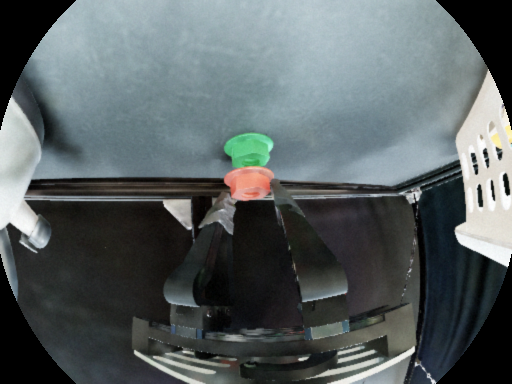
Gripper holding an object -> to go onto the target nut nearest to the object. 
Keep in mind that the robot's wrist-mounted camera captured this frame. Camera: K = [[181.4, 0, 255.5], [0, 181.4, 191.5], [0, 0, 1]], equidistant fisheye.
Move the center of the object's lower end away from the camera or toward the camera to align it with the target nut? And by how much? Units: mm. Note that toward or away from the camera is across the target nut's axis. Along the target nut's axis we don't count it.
toward, 6.4 mm
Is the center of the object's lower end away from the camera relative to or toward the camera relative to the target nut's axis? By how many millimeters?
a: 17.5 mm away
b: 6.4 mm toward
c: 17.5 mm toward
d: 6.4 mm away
d
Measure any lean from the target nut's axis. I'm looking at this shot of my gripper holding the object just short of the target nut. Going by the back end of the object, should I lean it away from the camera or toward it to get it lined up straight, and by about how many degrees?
Away from the camera, 5°
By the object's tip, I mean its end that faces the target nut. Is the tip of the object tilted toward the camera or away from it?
away
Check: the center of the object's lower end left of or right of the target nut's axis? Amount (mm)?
left, 2.2 mm
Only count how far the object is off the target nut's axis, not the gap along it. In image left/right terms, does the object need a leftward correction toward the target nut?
No
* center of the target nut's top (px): (250, 162)
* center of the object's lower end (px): (248, 177)
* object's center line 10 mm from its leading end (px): (250, 190)
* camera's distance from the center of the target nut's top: 12.3 cm
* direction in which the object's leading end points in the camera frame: [-0.11, -0.94, 0.33]
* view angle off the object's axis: 66 deg
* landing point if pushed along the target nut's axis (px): (247, 166)
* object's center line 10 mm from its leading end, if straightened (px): (250, 191)
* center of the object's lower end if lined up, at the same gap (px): (251, 173)
